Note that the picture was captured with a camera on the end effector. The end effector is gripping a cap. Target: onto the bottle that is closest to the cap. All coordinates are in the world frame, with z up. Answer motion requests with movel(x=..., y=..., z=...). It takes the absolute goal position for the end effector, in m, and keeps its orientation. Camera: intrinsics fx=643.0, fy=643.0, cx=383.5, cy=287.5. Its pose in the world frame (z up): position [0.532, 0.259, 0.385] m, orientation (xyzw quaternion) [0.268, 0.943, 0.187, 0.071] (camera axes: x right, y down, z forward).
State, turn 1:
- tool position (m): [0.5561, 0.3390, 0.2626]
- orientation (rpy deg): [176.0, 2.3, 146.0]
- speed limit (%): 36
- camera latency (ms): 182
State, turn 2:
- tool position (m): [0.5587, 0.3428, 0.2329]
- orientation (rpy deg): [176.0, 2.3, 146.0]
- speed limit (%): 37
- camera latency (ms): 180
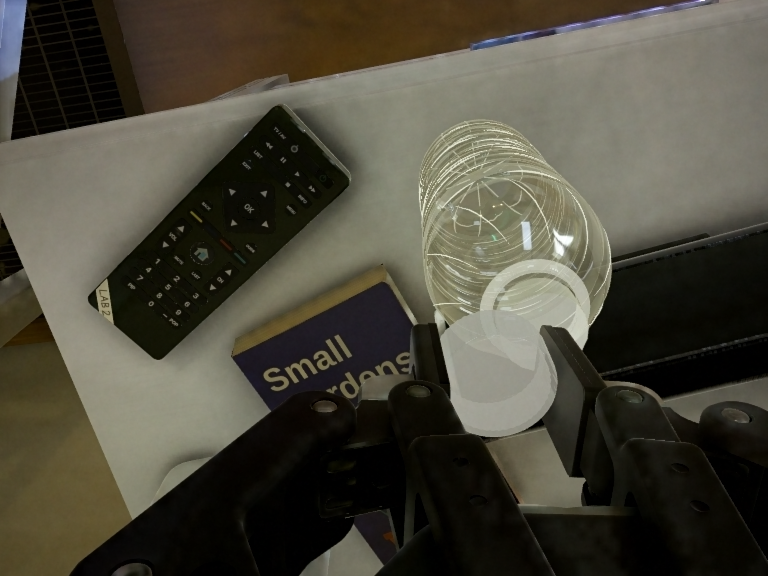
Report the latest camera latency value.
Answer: 180 ms
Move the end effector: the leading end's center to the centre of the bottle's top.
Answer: movel(x=0.5441, y=0.3505, z=0.2193)
